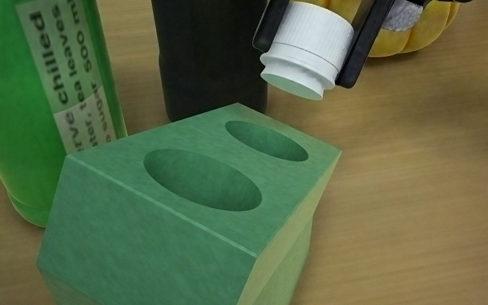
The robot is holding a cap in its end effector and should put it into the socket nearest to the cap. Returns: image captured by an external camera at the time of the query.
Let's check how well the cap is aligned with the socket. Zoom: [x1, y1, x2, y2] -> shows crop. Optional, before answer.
[140, 0, 360, 220]
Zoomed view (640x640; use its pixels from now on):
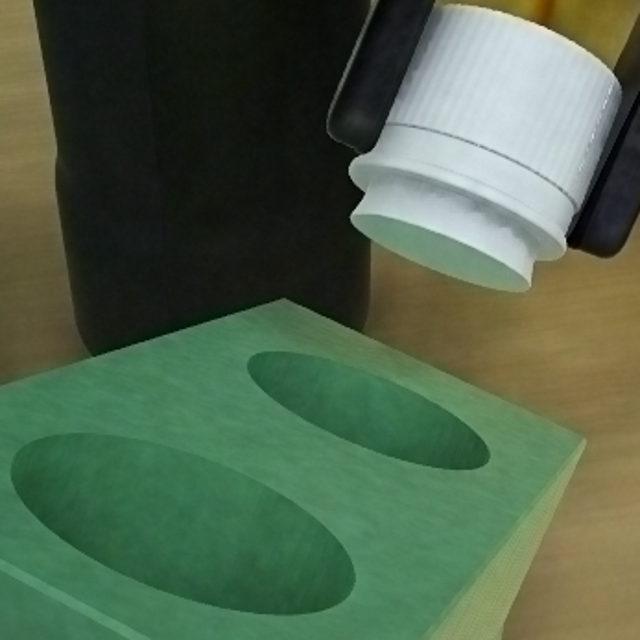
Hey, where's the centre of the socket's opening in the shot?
(369,407)
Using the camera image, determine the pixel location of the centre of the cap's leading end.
(438,254)
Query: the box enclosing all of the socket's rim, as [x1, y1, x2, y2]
[247, 351, 490, 470]
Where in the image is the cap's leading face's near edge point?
(446,236)
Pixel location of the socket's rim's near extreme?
(354,443)
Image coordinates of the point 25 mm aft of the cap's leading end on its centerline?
(508,81)
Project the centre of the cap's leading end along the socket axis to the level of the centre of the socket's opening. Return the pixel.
(384,388)
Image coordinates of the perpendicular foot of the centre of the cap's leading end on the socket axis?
(426,266)
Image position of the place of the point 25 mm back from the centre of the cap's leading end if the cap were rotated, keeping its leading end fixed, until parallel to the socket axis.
(512,73)
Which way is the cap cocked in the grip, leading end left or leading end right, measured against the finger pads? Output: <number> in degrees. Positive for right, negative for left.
-1
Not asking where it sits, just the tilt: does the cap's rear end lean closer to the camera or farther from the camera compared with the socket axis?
farther
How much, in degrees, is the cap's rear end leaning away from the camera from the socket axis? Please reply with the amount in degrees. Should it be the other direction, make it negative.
20
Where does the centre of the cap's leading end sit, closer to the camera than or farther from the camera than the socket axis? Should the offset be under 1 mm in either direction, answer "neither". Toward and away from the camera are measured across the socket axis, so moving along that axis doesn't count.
farther
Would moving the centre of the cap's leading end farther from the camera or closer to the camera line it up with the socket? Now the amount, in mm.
closer, 11.7 mm
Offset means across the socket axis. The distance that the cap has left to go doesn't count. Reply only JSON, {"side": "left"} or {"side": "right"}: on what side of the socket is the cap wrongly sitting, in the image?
{"side": "right"}
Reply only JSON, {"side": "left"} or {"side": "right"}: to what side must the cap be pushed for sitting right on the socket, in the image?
{"side": "left"}
